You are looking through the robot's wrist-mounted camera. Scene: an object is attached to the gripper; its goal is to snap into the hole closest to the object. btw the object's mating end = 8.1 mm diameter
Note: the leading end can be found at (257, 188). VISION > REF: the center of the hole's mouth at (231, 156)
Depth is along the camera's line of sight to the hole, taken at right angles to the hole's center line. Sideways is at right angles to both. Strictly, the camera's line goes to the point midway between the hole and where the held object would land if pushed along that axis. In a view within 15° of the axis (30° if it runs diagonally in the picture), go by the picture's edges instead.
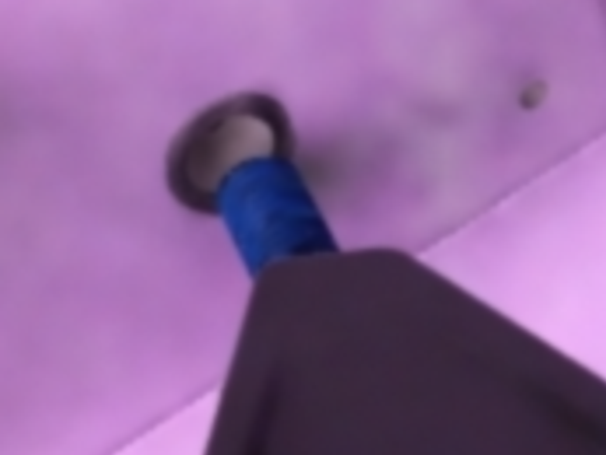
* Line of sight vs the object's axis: 40°
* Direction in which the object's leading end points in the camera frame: [-0.38, -0.53, 0.75]
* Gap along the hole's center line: 3.3 mm
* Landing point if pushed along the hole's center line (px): (244, 170)
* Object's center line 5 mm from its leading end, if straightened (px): (279, 218)
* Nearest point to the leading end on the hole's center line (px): (245, 175)

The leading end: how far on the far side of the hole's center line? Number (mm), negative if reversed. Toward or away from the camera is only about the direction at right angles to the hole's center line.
2.2

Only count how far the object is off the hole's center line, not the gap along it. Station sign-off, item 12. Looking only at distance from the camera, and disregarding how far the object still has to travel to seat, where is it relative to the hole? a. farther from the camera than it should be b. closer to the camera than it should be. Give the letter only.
a

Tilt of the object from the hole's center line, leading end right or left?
Right
